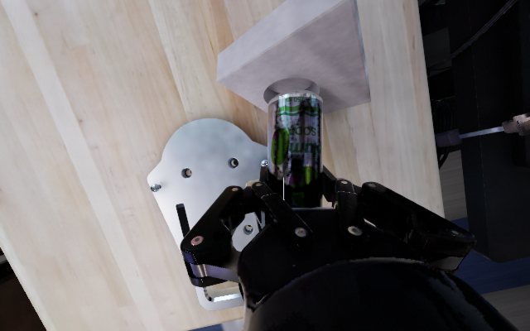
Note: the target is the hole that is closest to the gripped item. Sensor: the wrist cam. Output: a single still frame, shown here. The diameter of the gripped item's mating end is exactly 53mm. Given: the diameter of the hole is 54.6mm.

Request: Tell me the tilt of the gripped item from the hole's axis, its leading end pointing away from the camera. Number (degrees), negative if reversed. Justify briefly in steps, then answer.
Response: If it were straight, the gripped item would be seen about 60° from end-on
It's seen about 68° from end-on
Its tail end leans 68 - 60 = 8° further from the camera, so its leading end points nearer to the camera
So: -8

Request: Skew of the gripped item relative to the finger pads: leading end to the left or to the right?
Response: right

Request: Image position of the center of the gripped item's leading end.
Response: (294, 100)

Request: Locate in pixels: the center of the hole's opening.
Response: (290, 96)

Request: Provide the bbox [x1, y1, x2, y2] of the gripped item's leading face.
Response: [271, 88, 319, 108]

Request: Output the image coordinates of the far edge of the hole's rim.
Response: (291, 109)

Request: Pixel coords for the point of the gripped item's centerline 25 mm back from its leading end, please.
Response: (294, 125)

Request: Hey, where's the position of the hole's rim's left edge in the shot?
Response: (263, 98)

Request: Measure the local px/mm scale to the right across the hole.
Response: 1.0

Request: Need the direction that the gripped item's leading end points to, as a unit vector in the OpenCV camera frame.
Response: [0.00, -1.00, 0.00]

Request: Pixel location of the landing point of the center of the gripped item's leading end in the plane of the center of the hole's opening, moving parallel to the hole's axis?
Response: (294, 95)

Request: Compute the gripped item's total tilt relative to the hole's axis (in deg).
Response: 7
